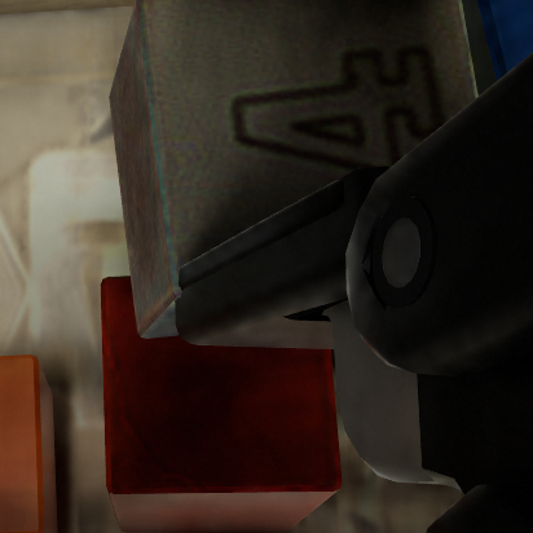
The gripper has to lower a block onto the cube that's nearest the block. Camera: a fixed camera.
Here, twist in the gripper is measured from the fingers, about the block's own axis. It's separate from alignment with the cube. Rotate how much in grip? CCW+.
-8°
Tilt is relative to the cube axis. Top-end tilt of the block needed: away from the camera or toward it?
The top end needs tilting 5° away from the camera.
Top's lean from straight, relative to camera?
5° toward the camera.
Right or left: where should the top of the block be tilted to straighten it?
left
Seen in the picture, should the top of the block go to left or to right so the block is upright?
left
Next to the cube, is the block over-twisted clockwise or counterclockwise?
counterclockwise
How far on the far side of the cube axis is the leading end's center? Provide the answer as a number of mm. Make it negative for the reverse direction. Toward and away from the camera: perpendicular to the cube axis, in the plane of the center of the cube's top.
17
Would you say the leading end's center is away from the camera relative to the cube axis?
Yes
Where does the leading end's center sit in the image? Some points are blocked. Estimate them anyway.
(250, 200)
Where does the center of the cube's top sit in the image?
(216, 378)
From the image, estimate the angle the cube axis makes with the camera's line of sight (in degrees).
13
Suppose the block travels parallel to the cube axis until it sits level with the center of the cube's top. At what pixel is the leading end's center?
(238, 255)
